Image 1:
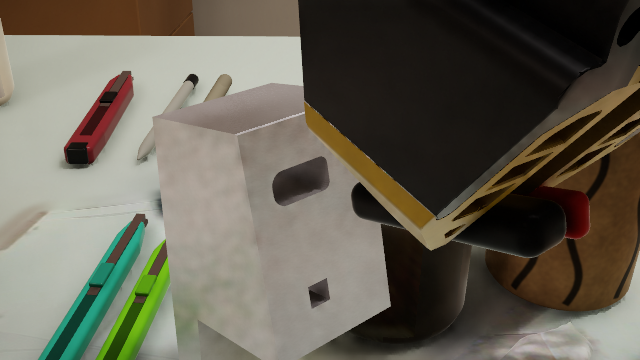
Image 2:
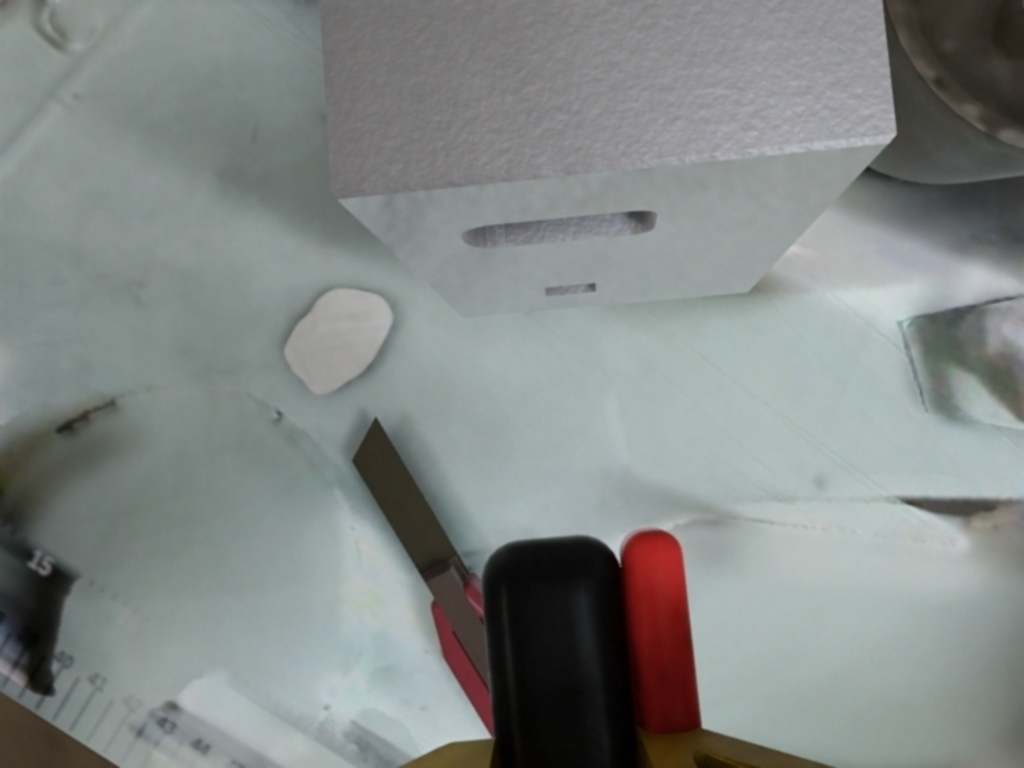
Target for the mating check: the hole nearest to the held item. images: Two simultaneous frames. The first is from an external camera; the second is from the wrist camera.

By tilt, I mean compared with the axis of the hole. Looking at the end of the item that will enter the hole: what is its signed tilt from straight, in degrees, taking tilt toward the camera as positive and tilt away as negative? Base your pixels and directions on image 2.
-2°
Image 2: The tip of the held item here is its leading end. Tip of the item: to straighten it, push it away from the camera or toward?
Toward
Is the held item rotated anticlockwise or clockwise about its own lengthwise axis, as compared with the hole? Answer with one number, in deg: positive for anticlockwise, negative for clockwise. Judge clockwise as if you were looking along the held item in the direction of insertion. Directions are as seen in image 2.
-2
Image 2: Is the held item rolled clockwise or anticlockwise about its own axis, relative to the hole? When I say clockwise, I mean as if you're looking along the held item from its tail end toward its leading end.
Clockwise
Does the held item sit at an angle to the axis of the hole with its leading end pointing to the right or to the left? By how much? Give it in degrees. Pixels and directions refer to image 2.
Left, 1°
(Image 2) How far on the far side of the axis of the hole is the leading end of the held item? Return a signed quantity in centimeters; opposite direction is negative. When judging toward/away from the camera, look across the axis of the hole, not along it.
-0.31
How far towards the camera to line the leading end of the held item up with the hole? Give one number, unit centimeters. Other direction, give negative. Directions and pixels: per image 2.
-0.31
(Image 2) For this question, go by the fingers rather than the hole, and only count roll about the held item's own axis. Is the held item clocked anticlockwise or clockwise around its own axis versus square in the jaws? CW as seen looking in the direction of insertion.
Anticlockwise
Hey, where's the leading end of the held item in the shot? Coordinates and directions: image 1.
x=374, y=190
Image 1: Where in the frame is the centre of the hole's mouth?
x=301, y=181
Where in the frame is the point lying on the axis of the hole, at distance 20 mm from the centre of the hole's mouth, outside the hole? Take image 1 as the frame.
x=346, y=193
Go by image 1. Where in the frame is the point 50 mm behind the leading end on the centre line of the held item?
x=546, y=223
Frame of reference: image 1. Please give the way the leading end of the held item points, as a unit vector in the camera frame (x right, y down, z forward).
[-0.64, -0.12, 0.76]
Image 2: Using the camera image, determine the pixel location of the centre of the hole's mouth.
x=558, y=230
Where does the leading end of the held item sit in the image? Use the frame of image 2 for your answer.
x=580, y=534
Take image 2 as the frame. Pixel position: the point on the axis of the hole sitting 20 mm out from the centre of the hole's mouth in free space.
x=573, y=418
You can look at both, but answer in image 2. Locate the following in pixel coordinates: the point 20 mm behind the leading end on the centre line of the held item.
x=600, y=740
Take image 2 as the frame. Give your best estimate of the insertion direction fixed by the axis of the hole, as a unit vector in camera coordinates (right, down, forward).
[-0.07, -0.99, 0.08]
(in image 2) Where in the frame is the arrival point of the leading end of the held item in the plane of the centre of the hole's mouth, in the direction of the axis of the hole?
x=555, y=223
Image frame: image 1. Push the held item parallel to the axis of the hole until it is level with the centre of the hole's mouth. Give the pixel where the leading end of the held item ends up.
x=299, y=171
